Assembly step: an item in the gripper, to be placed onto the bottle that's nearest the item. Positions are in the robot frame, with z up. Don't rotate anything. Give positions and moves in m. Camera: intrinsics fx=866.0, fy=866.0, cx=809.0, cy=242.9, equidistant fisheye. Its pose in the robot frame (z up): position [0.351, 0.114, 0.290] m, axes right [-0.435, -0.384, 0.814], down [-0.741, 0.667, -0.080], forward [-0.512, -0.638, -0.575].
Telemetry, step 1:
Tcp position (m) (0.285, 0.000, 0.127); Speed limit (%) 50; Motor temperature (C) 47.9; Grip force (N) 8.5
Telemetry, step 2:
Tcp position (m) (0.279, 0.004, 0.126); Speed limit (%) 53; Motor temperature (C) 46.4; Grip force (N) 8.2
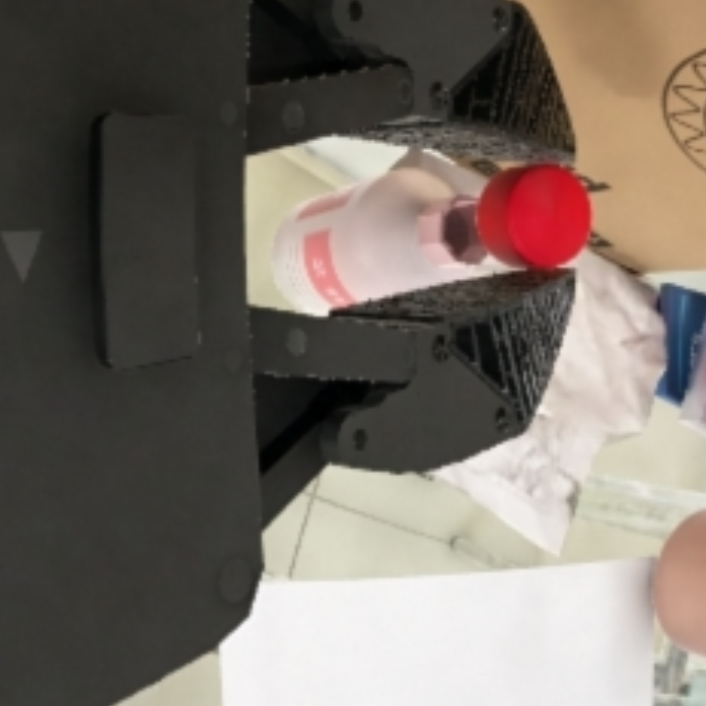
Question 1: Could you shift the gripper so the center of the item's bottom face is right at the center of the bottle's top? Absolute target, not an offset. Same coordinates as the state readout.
(0.277, 0.002, 0.100)

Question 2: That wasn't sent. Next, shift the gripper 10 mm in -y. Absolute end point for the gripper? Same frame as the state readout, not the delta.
(0.279, -0.006, 0.126)

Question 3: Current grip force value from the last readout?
8.2 N

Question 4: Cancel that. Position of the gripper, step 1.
(0.285, 0.000, 0.127)
